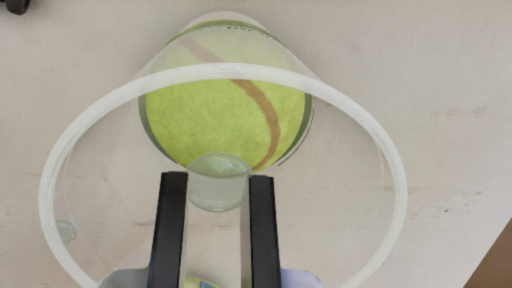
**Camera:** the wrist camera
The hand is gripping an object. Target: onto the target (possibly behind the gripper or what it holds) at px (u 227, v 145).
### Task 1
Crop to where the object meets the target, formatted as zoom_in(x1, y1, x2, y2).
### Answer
zoom_in(110, 70, 290, 250)
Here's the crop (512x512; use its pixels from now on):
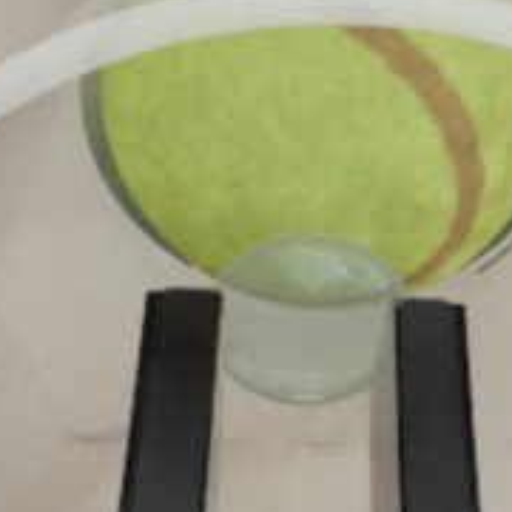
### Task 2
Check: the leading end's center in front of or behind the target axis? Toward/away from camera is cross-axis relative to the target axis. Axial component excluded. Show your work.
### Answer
Leading end at [309, 303], target at [335, 216]
Gap along the axis ≈ 22.3 mm
Pushed straight on, it lands at [309, 184]
Its miss has a component of 32.3 px toward the viewer
Scale that way ≈ 6.8 px/mm
Offset = 32.3 / 6.8 = 4.8 mm
Answer: in front
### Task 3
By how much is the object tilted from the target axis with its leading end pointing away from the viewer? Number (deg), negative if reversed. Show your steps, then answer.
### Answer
Leading end at [309, 303]
10 mm back along its center line: [309, 369]
If it were straight, that would be at [309, 370]
The difference has a component of 0.8 px toward the viewer
At about 7.65 px/mm, that's 0.8 / 7.65 = 0.1 mm
Its rear end leans asin(0.1 / 10) = 1° that way, so its leading end points away from the viewer
Answer: 1
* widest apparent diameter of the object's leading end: 193 px
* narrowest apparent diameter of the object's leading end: 149 px
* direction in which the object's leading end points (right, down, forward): [-0.08, -0.57, 0.82]
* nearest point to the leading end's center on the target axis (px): [339, 337]
